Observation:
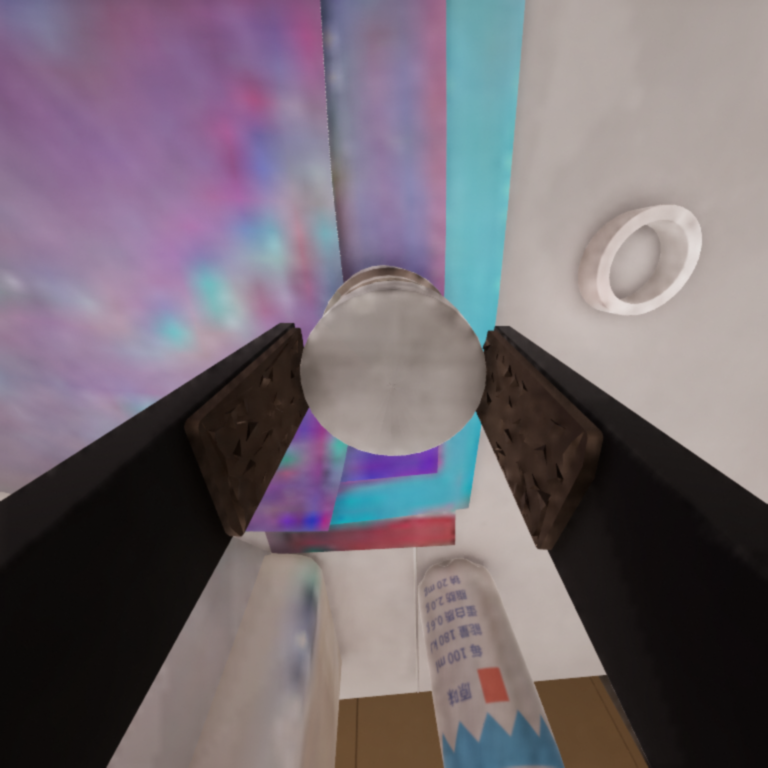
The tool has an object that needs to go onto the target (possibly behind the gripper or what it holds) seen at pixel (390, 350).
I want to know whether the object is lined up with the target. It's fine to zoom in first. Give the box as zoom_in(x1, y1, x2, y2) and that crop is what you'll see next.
zoom_in(220, 210, 490, 480)
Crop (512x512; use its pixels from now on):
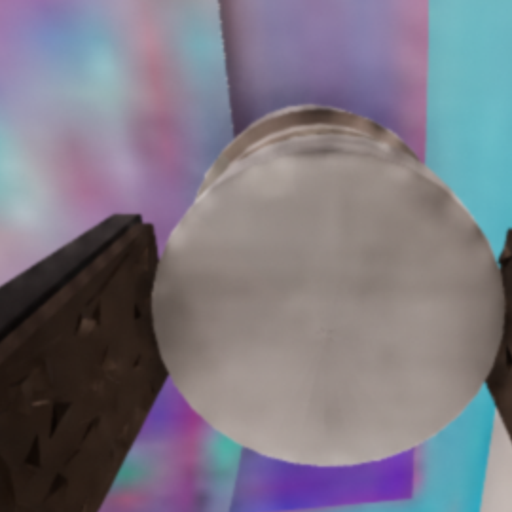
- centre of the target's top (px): (322, 266)
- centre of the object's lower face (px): (327, 290)
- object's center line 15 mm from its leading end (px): (325, 334)
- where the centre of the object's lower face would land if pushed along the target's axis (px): (324, 277)
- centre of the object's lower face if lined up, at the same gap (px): (325, 278)
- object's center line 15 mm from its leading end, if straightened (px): (335, 327)
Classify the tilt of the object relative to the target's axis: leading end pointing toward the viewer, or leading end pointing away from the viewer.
toward
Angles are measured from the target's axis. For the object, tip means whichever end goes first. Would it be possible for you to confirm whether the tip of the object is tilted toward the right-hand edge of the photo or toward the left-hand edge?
It is tilted toward the right-hand edge.
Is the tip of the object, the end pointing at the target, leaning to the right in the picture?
Yes
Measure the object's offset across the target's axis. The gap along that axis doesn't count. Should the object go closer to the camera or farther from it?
Closer
